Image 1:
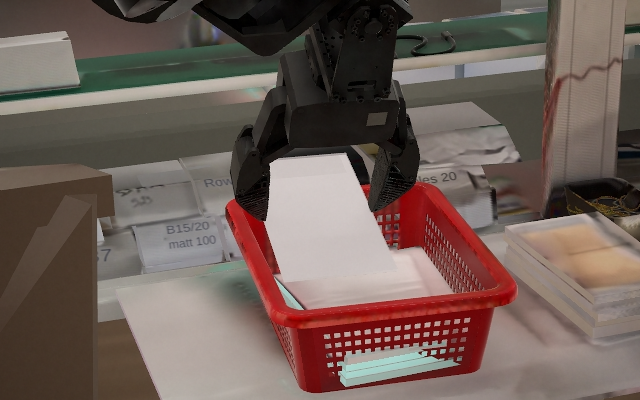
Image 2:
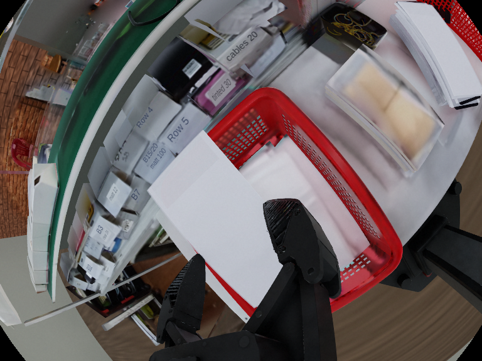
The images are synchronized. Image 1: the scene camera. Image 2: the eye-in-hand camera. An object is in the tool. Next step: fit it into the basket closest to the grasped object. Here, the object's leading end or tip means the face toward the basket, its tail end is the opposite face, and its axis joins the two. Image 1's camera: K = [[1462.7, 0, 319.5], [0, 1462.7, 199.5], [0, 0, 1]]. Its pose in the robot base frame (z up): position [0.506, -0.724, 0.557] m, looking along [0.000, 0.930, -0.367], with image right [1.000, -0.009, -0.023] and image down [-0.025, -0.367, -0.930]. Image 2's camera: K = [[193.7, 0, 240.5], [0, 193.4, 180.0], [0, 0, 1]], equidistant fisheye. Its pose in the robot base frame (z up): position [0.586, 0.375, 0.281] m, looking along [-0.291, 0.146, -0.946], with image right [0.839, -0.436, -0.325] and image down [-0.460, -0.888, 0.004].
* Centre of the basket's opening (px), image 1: [363, 242]
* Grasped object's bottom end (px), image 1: [316, 214]
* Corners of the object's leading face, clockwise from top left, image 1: [244, 163], [345, 154], [398, 271], [284, 282]
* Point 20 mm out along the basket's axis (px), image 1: [362, 218]
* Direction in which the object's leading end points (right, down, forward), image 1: [-0.03, 0.84, 0.54]
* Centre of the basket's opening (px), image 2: [275, 227]
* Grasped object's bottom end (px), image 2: [231, 232]
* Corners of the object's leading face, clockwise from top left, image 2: [203, 129], [322, 269], [254, 307], [147, 190]
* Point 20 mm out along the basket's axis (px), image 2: [272, 232]
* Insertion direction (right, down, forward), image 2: [0.33, 0.00, 0.95]
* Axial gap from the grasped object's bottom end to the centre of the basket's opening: 19 mm
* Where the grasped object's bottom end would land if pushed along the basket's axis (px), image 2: [237, 228]
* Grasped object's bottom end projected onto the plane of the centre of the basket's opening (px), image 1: [317, 235]
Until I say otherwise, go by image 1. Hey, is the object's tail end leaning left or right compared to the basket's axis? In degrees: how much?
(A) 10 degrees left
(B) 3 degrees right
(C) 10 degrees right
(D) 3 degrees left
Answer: B
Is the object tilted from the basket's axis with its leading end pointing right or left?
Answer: Left
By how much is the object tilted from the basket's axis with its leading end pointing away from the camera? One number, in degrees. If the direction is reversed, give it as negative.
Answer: 11
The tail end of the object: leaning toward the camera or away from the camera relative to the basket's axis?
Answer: Toward
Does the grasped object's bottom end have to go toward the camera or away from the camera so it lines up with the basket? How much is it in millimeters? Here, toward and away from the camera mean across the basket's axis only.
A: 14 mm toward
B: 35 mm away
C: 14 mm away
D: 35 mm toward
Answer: A
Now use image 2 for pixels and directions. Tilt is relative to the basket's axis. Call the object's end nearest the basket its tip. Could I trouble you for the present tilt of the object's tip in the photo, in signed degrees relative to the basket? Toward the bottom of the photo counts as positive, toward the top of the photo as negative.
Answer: -8°
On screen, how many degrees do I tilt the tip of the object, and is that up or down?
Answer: 8°, down
